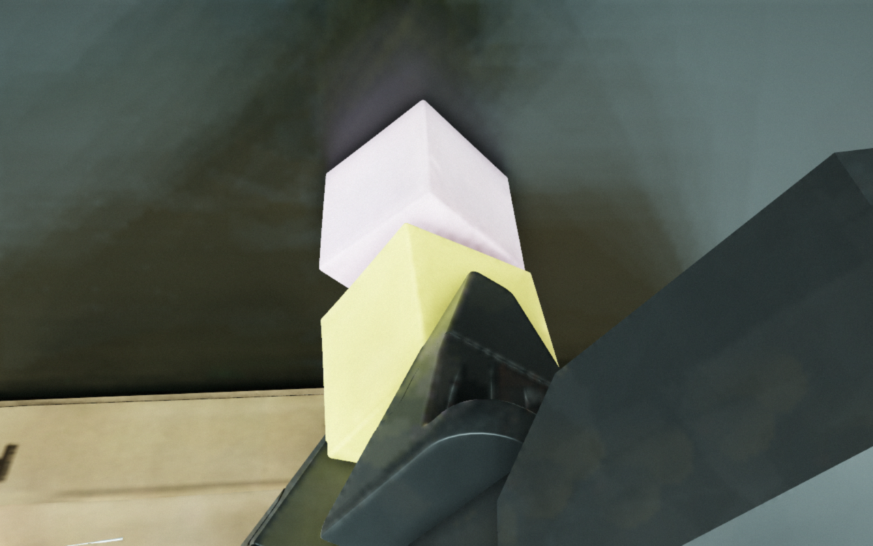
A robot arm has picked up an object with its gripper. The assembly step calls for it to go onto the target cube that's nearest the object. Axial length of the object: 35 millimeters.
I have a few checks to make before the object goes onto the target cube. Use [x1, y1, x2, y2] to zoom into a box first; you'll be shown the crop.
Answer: [280, 60, 630, 410]
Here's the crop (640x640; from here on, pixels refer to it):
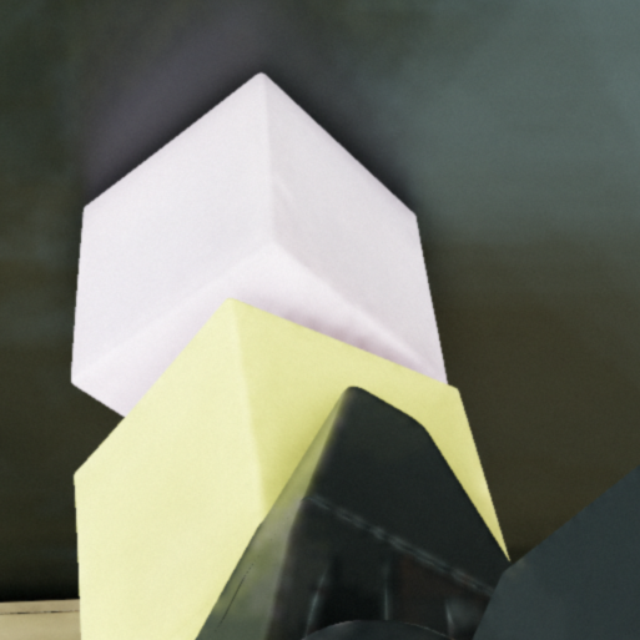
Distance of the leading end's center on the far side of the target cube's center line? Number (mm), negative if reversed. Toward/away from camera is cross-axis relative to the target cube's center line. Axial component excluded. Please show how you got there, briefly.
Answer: Leading end at x=264, y=429, target cube at x=261, y=386
Gap along the axis ≈ 8.8 mm
Pushed straight on, it lands at x=261, y=376
Its miss has a component of 10.5 px toward the camera
Scale that way ≈ 5.28 px/mm
Offset = 10.5 / 5.28 = 2.0 mm
Answer: -2.0
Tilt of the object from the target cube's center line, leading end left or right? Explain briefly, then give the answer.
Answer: Leading end at x=264, y=429
10 mm back along its center line: x=275, y=493
If it were straight, that would be at x=267, y=493
The difference has a component of 7.4 px right
At about 8.48 px/mm, that's 7.4 / 8.48 = 0.9 mm
Its tail end leans asin(0.9 / 10) = 5° that way, so its leading end points left
Answer: left
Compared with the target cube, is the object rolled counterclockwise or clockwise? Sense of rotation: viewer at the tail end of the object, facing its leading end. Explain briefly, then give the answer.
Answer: Across its leading end, its midline runs from x=144, y=385 to x=372, y=467
Matched to the target cube, that would run from x=165, y=366 to x=350, y=484
So it's rolled about 13° counterclockwise
Answer: counterclockwise
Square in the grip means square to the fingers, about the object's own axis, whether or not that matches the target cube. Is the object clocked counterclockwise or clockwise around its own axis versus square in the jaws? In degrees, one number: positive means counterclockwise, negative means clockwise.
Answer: 0
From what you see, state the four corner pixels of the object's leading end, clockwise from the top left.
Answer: x=227, y=289, x=460, y=386, x=293, y=540, x=70, y=471
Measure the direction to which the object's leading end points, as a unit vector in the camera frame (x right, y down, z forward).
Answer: [-0.14, -0.74, 0.66]
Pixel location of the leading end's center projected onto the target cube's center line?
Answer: x=264, y=439
